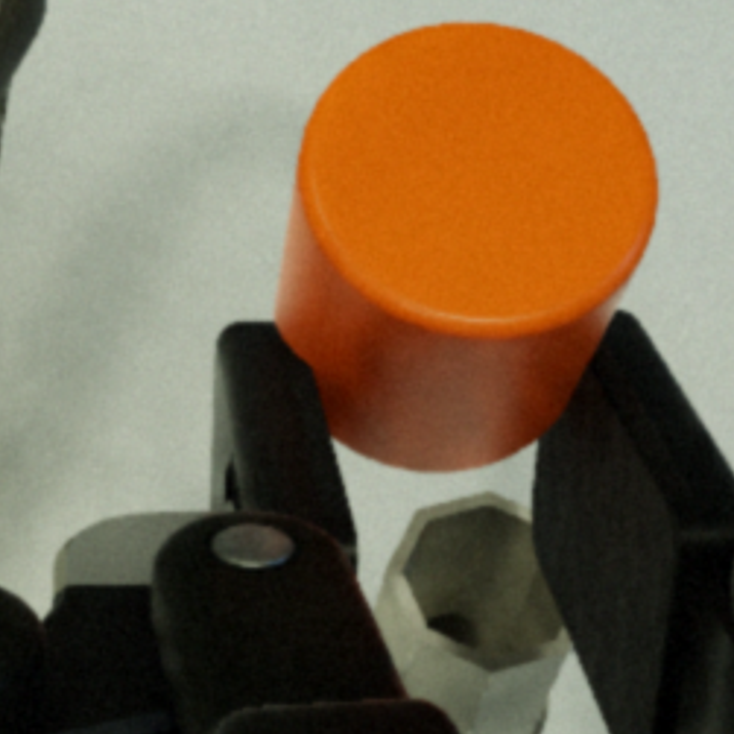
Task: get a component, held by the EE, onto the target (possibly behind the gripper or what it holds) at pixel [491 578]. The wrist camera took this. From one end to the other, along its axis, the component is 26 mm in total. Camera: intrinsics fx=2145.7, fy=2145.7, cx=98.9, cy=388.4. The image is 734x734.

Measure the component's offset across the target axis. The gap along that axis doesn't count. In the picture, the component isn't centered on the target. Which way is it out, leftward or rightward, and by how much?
Leftward, 11 mm

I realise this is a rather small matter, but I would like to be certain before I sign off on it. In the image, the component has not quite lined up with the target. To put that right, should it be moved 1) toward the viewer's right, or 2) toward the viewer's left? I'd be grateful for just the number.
1

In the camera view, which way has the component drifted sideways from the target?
To the left

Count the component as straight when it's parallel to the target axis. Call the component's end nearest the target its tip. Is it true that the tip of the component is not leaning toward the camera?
Yes

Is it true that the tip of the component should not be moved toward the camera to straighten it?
No

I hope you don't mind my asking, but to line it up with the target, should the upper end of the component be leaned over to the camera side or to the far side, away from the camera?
Far side
